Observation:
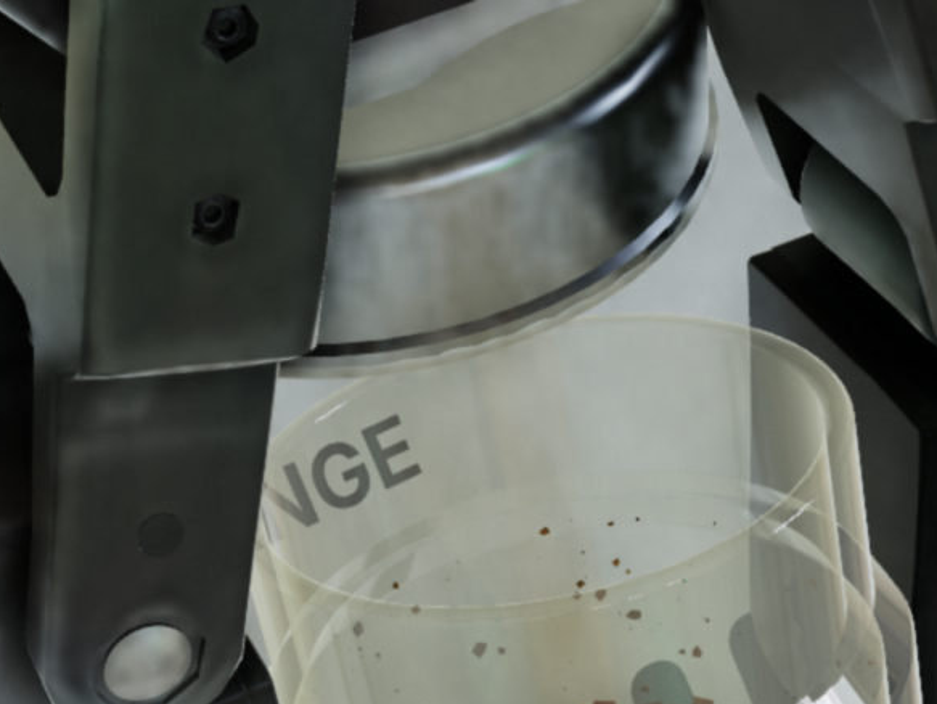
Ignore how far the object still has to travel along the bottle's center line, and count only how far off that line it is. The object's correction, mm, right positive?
6.7 mm
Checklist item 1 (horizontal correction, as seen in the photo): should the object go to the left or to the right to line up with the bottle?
Right
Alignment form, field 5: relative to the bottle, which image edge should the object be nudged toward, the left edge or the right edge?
Right edge
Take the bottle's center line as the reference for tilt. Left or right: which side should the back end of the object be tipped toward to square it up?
Left
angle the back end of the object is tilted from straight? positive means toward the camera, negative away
+14.2°
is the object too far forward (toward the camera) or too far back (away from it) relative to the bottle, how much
too far back, 19.2 mm
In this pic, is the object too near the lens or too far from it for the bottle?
Too far
